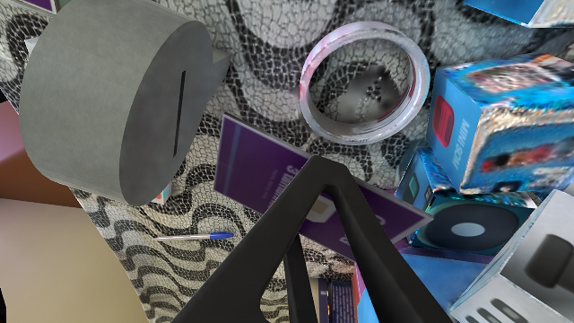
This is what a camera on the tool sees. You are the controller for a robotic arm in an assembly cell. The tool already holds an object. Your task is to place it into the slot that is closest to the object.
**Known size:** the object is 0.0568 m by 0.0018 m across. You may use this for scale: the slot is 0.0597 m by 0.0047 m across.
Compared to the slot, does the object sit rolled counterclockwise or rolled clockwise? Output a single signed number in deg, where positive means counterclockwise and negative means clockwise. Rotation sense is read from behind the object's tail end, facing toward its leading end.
+10
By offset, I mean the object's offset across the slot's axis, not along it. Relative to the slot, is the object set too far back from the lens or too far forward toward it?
Too far forward toward the lens, 31 mm.
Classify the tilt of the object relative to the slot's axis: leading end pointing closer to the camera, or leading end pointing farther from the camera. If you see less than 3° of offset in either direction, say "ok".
farther
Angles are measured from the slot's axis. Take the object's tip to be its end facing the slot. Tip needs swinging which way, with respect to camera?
Toward the camera.
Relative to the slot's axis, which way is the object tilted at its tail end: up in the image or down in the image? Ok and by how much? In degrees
down, 7°
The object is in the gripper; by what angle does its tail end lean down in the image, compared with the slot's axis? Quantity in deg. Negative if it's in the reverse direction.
+7
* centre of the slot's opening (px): (178, 118)
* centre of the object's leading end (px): (218, 157)
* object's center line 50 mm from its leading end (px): (311, 204)
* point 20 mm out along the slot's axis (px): (211, 130)
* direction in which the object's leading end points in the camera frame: [-0.89, -0.45, 0.02]
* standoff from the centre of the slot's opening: 32 mm
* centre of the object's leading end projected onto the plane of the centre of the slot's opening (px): (149, 133)
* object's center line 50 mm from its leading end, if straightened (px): (313, 191)
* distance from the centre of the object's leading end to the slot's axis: 33 mm
